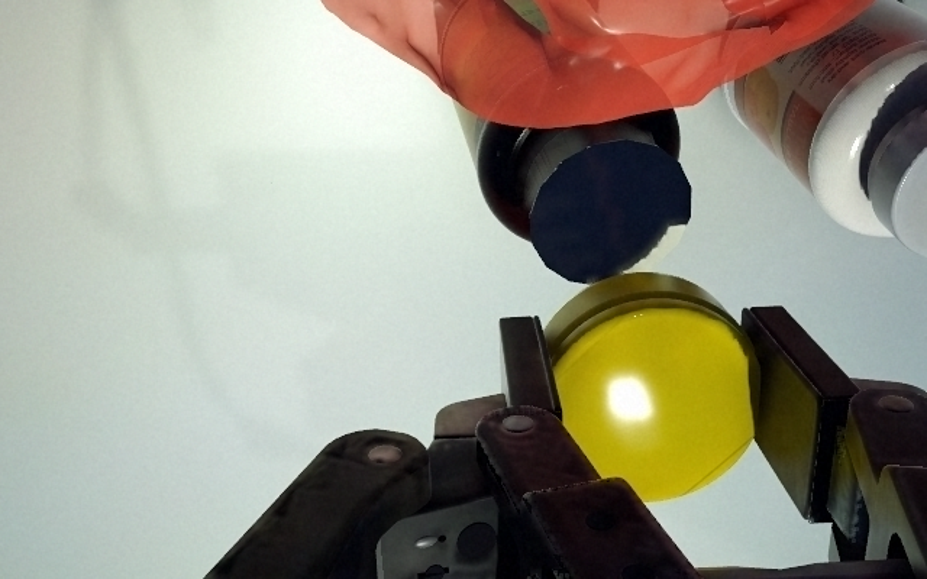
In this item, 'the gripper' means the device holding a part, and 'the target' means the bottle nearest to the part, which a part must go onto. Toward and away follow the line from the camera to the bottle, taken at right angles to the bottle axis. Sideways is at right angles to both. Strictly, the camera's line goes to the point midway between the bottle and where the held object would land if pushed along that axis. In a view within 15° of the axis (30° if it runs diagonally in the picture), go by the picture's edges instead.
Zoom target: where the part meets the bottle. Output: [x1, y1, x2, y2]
[390, 20, 890, 520]
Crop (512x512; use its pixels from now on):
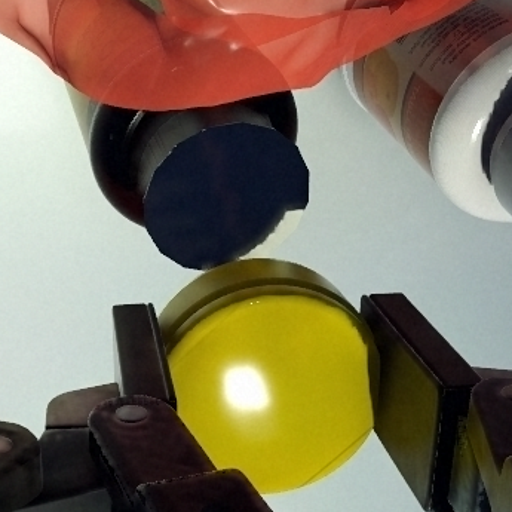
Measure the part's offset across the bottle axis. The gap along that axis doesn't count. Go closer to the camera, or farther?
Closer.
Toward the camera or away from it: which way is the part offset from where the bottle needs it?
Away
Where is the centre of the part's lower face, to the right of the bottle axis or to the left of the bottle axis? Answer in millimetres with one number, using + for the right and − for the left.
-9
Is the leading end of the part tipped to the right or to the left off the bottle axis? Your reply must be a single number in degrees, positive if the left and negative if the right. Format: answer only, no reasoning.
0
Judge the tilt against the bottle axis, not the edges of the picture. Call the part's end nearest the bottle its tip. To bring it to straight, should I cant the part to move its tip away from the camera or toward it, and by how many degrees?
Tip toward the camera, 13°
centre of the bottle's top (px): (227, 201)
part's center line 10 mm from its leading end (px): (264, 385)
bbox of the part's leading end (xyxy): [144, 257, 360, 451]
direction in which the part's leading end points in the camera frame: [-0.03, -0.38, 0.92]
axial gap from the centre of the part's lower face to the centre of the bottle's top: 38 mm
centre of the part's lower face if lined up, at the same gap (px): (286, 307)
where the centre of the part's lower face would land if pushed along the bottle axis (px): (200, 247)
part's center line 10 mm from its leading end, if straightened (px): (269, 395)
